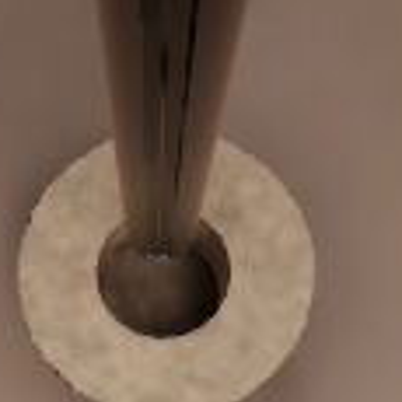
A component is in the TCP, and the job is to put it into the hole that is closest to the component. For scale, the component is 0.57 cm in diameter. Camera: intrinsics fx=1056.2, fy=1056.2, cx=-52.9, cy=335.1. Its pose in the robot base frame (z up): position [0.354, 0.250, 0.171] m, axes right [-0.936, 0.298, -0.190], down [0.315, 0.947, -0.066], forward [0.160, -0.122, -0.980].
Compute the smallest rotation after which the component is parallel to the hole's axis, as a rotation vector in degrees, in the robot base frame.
[-1, 0, 0]
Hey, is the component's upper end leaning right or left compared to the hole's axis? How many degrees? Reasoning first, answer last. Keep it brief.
Leading end at (160, 227)
30 mm back along its center line: (165, 128)
If it were straight, that would be at (164, 135)
The difference has a component of 0.3 px right
At about 18.71 px/mm, that's 0.3 / 18.71 = 0.0 mm
Its upper end leans asin(0.0 / 30) = 0° that way
Final answer: 0°
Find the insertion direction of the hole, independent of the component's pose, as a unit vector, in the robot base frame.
[0.00, 0.00, -1.00]
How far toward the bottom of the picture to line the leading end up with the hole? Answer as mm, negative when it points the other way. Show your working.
Leading end at (160, 227), hole at (162, 272)
Gap along the axis ≈ 1.2 mm
Pushed straight in, it lands at (160, 229)
Its miss has a component of 43.0 px toward the top of the picture
Scale that way ≈ 11.9 px/mm
Offset = 43.0 / 11.9 = 3.6 mm
Final answer: 3.6
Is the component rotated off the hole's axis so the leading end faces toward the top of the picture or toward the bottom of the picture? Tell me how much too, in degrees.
1° down
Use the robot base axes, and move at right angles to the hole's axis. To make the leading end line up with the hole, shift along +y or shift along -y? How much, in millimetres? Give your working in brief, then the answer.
Move right ≈ 0.1 mm, along [-0.95, 0.30, 0.00]
Move toward the bottom of the picture ≈ 3.6 mm, along [0.30, 0.95, 0.00]
y: 0.1 × 0.3 + 3.6 × 0.95 = 3.4 mm
Final answer: 3.4 mm +y
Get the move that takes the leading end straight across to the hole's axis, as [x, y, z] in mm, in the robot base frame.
[1.0, 3.5, 0.0]
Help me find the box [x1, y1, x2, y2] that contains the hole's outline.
[96, 207, 230, 337]
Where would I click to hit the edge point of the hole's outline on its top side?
(161, 206)
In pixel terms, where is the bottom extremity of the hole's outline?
(163, 338)
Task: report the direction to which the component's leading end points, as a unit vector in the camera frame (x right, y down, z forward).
[0.19, 0.08, 0.98]
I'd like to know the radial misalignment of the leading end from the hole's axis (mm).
3.6
